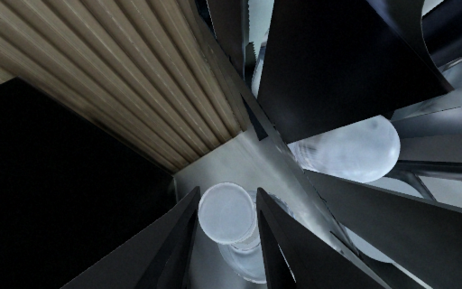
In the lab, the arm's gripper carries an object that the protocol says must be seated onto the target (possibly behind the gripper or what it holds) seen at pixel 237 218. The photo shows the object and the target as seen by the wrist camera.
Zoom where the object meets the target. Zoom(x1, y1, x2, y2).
zoom(190, 150, 300, 260)
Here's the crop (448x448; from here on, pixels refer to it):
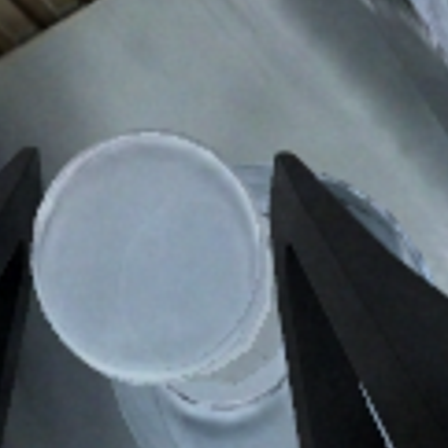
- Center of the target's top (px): [191, 277]
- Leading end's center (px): [153, 255]
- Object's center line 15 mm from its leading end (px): [155, 245]
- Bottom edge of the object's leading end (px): [151, 386]
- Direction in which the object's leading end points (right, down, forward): [-0.04, 0.50, 0.86]
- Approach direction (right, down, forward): [0.38, 0.59, 0.72]
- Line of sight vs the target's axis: 24°
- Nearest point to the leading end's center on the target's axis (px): [155, 253]
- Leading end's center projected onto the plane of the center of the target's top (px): [189, 279]
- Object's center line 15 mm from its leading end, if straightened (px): [119, 233]
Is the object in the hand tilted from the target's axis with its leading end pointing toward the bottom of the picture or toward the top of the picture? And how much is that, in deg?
9° up
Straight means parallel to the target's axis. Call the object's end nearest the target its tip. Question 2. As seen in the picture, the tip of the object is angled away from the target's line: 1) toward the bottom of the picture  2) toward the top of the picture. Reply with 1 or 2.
2
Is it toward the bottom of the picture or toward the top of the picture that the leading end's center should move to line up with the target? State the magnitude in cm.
0.0 cm
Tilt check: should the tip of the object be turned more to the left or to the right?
right
